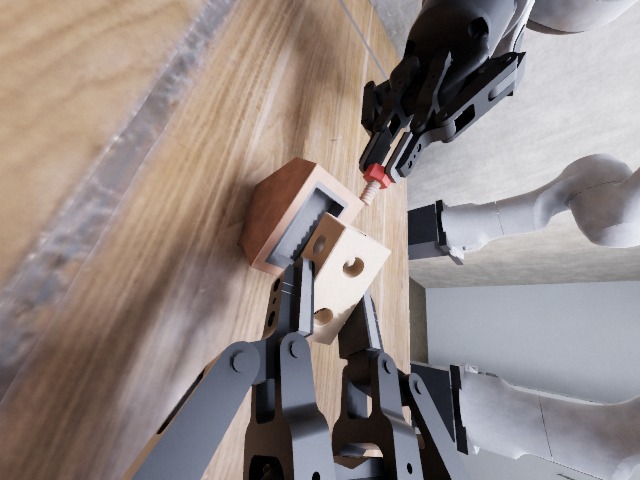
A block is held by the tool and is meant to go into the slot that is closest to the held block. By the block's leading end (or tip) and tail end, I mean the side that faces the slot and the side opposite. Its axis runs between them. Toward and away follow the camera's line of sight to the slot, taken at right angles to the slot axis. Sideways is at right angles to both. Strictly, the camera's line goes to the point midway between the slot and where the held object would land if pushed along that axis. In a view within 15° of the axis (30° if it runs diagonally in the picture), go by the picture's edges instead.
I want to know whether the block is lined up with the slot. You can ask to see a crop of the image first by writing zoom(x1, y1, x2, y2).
zoom(210, 120, 400, 310)
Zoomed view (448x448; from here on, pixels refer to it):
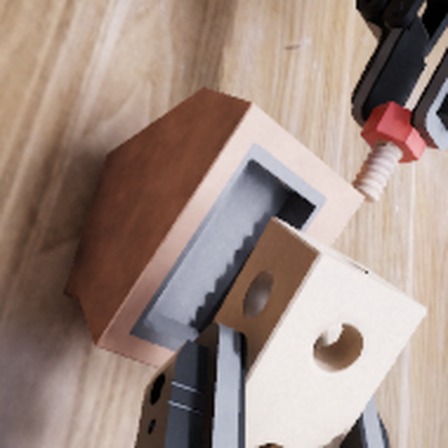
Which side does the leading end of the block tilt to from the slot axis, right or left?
Right
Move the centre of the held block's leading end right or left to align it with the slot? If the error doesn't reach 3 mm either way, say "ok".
Right
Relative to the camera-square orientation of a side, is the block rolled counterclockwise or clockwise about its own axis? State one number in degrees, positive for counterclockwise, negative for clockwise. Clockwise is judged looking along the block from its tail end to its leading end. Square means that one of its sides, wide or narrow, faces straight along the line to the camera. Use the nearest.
31
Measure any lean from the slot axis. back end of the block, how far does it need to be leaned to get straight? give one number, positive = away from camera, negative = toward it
+10°
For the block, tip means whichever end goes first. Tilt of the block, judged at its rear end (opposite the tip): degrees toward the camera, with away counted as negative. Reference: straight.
10°
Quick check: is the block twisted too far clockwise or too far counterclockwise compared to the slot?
counterclockwise
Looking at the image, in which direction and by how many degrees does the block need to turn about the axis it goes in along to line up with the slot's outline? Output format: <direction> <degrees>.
clockwise 5
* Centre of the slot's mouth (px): [231, 264]
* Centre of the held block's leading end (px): [259, 343]
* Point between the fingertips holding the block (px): [273, 395]
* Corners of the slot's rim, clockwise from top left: [251, 157], [316, 206], [214, 355], [141, 325]
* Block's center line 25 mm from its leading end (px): [293, 396]
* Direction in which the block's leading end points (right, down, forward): [-0.29, -0.35, 0.89]
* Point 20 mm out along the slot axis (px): [257, 290]
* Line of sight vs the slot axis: 33°
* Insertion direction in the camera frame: [-0.43, -0.42, 0.80]
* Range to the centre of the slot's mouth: 16.5 cm
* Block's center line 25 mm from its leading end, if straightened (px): [308, 401]
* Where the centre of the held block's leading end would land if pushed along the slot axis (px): [207, 281]
